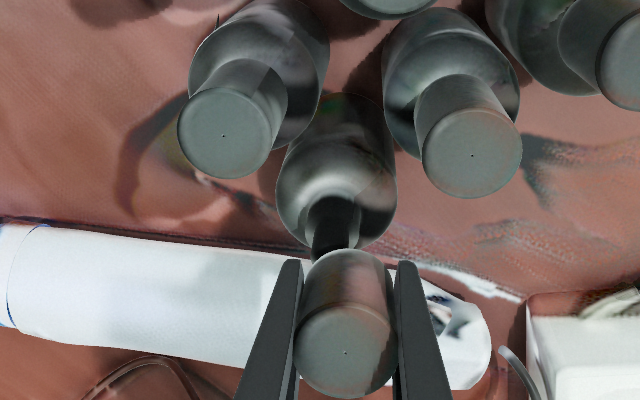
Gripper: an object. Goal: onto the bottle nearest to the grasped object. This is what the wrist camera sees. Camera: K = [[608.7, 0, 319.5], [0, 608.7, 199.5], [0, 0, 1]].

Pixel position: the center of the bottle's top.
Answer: (329, 257)

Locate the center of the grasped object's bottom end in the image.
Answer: (348, 288)

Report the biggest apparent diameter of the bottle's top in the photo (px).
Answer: 38 px

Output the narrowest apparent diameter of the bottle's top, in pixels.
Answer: 32 px

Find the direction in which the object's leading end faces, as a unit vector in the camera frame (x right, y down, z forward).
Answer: [0.07, -0.29, 0.95]

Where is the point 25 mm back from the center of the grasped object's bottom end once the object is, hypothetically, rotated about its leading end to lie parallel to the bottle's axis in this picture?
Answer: (344, 360)

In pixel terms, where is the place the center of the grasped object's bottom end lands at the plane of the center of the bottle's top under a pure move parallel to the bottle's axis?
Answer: (349, 276)

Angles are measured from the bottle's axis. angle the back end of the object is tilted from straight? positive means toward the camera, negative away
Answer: +9°

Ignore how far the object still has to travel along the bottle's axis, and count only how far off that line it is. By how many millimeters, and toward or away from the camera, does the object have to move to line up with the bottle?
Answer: 4.7 mm toward the camera.

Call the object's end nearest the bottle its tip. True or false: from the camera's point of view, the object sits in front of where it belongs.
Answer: False
